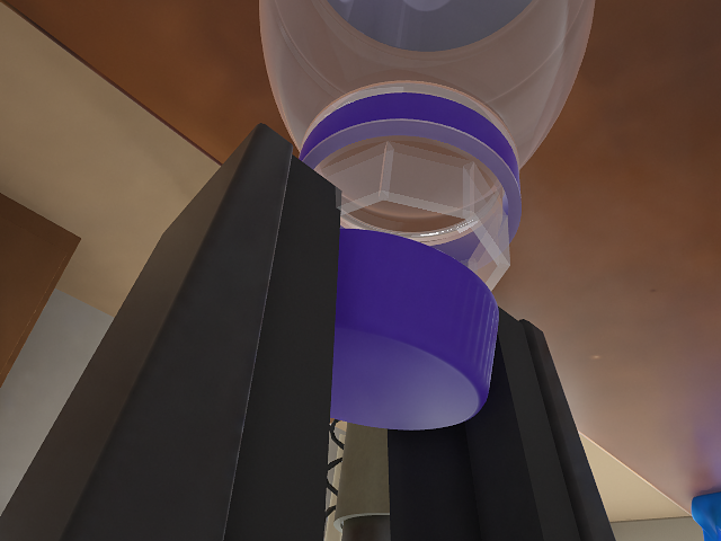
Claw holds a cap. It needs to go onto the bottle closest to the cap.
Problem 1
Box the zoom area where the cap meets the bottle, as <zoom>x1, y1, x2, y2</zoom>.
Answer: <zoom>130, 130, 520, 520</zoom>
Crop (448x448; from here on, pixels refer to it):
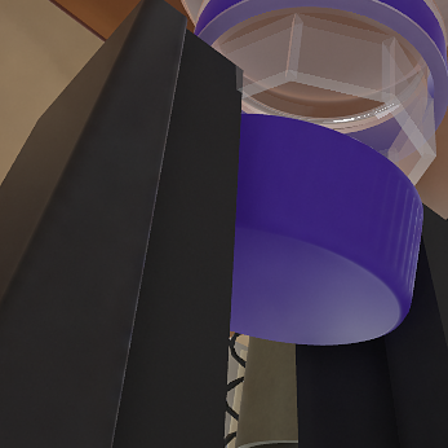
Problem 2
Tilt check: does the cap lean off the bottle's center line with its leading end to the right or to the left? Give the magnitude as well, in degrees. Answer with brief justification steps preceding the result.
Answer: Leading end at (280, 200)
10 mm back along its center line: (263, 278)
If it were straight, that would be at (271, 277)
The difference has a component of 7.9 px to the left
At about 9.2 px/mm, that's 7.9 / 9.2 = 0.9 mm
Its back end leans asin(0.9 / 10) = 5° that way, so its leading end points to the right
So: Right, 5 deg
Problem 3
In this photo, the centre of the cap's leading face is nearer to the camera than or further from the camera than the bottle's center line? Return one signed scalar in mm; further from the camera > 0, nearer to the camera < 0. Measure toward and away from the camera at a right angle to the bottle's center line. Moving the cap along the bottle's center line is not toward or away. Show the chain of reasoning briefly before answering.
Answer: Leading end at (280, 200), bottle at (307, 158)
Gap along the axis ≈ 1.7 mm
Pushed straight on, it lands at (281, 188)
Its miss has a component of 32.6 px further from the camera
Scale that way ≈ 5.08 px/mm
Offset = 32.6 / 5.08 = 6.4 mm
So: 6.4
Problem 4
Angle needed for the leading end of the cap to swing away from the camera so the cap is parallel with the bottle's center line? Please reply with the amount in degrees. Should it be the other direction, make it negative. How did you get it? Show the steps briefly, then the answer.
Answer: If it were straight, the cap would be seen about 57° from end-on
It's seen about 60° from end-on
Its back end leans 60 - 57 = 3° further from the camera, so its leading end points nearer to the camera
So: 3
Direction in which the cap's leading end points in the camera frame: [0.20, -0.82, 0.54]
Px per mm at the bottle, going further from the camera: 5.5
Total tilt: 6 deg
